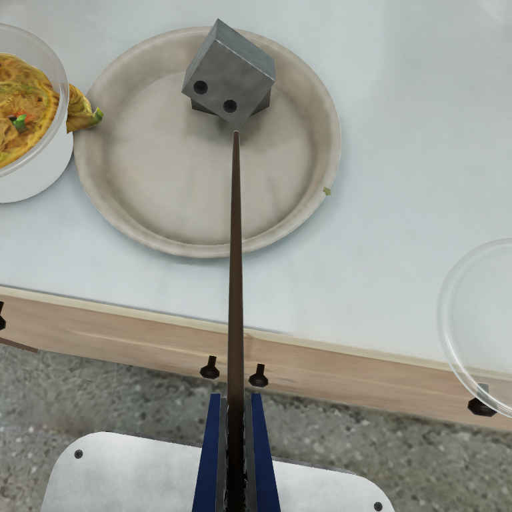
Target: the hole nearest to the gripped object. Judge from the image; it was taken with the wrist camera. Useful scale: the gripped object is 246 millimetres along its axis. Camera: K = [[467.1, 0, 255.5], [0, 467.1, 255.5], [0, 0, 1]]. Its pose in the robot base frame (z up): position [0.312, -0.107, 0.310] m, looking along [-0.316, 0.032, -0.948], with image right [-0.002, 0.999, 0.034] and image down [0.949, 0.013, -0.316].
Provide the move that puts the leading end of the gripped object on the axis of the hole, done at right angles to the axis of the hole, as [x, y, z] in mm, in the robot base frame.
[-0.2, -4.6, 0.4]

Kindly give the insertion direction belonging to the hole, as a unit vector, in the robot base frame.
[-0.90, 0.00, -0.44]

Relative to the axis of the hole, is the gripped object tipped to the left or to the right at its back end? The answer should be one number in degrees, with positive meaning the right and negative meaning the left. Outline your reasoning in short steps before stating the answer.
Leading end at (236, 132)
50 mm back along its center line: (236, 188)
If it were straight, that would be at (234, 180)
The difference has a component of 1.8 px to the right
At about 1.79 px/mm, that's 1.8 / 1.79 = 1.0 mm
Its back end leans asin(1.0 / 50) = 1° that way, so its leading end points to the left
Answer: 1

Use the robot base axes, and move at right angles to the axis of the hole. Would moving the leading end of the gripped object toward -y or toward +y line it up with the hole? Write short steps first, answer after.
Move to the right ≈ -4.7 mm, along [0.02, 1.00, -0.04]
Move away from the viewer ≈ -0.3 mm, along [0.44, -0.04, -0.90]
y: -4.7 × 1.0 + -0.3 × -0.04 = -4.7 mm
Answer: -y

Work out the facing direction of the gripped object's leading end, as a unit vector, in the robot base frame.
[-0.94, -0.02, -0.33]

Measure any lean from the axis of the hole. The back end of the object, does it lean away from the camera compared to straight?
Yes

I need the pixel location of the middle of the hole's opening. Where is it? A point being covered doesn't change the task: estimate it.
(230, 106)

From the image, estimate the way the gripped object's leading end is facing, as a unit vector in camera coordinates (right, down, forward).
[-0.02, -0.79, 0.61]

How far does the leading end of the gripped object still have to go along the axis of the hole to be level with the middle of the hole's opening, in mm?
32.5 mm

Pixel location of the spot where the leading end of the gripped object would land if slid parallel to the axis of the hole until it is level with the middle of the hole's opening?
(236, 107)

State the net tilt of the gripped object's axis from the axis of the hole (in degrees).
7°
